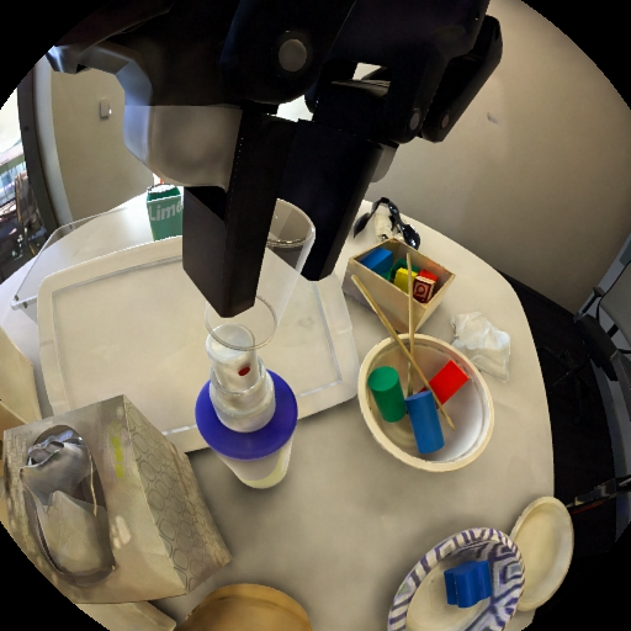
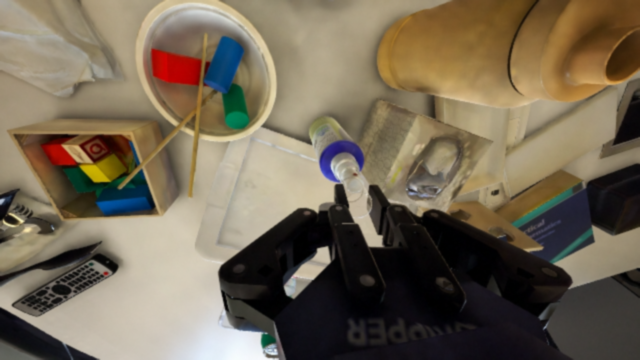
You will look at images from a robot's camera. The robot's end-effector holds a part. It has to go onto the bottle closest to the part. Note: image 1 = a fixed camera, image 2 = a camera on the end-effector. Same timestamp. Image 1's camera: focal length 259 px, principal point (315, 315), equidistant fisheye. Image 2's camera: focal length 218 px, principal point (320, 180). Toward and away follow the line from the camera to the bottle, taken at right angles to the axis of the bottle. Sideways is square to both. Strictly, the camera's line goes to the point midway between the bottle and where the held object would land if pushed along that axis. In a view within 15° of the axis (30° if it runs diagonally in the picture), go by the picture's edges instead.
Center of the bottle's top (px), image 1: (229, 340)
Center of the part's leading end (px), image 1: (241, 318)
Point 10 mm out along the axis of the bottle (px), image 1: (226, 319)
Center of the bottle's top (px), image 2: (355, 185)
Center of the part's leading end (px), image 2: (350, 190)
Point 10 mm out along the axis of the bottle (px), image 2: (358, 191)
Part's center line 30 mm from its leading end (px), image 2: (356, 201)
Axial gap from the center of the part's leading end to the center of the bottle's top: 5.0 mm
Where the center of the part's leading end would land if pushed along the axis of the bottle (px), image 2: (349, 187)
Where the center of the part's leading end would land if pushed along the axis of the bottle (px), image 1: (242, 329)
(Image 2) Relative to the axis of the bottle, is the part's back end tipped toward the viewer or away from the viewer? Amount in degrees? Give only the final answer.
Toward, 14°
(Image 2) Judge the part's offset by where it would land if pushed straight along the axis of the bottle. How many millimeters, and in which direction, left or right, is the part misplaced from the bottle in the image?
5.8 mm, left
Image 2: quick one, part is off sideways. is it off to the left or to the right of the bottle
to the left
